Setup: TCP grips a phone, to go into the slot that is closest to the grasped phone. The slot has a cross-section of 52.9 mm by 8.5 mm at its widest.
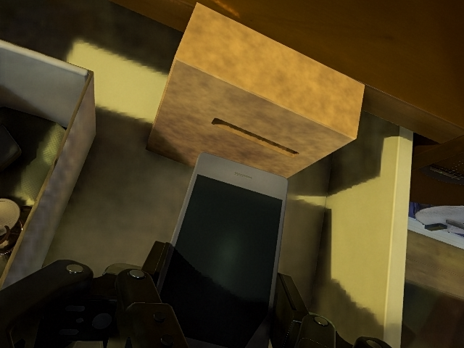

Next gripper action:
Swing the phone's back end 3 degrees left and 14 degrees to the far side, pivoting on its leading end. Turn it 8 degrees clockwise, as seen from its back end. Shift the phone 0.20 cm right and 0.43 cm to the near side. Then push it straight in.
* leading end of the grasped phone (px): (244, 167)
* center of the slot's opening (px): (255, 138)
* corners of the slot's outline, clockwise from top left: (215, 117), (300, 153), (293, 157), (210, 123)
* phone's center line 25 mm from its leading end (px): (236, 204)
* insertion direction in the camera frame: [0.26, -0.89, 0.37]
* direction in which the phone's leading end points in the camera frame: [0.19, -0.79, 0.59]
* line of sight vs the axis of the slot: 62 degrees
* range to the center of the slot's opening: 20.6 cm
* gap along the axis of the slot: 1.72 cm
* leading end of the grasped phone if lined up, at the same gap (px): (248, 165)
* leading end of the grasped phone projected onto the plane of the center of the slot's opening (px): (251, 140)
